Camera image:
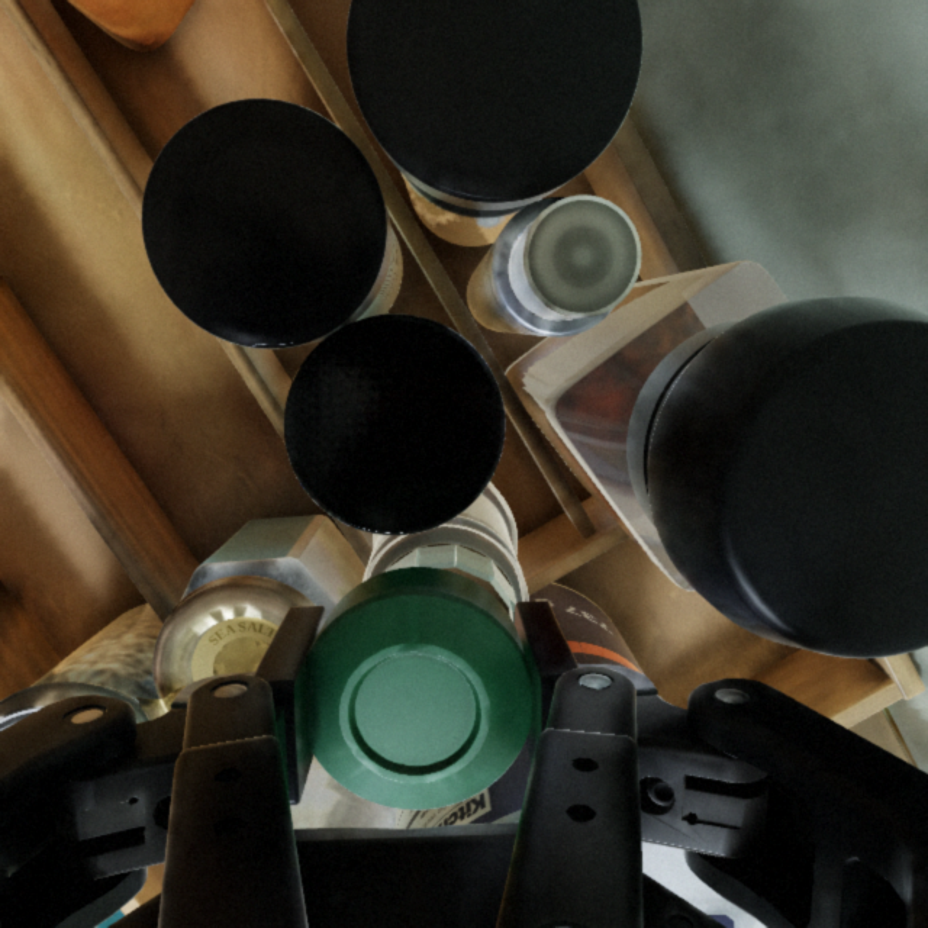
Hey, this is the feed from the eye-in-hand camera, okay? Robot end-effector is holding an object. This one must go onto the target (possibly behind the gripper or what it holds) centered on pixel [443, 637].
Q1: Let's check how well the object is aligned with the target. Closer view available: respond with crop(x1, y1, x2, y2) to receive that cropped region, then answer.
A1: crop(290, 510, 620, 840)
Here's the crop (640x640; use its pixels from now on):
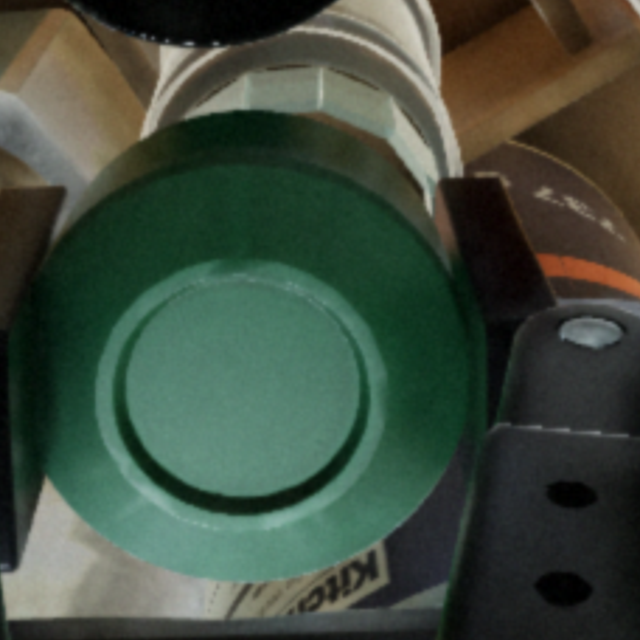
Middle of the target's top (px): (297, 246)
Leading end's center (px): (250, 303)
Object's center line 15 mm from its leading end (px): (243, 376)
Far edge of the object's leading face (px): (248, 489)
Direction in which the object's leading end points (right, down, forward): [-0.02, -0.18, 0.98]
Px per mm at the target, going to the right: 8.8
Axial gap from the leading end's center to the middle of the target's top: 21 mm
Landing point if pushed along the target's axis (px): (255, 222)
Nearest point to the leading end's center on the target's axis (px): (299, 330)

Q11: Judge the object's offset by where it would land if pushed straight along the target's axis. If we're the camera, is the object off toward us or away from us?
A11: toward us

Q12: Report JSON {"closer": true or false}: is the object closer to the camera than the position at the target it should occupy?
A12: {"closer": true}

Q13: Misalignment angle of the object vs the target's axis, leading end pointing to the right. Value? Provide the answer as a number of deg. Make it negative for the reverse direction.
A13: 1

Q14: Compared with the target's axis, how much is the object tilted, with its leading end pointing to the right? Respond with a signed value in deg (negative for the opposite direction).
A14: 1

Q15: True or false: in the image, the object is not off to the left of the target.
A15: False

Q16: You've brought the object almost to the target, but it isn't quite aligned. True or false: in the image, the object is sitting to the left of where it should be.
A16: True
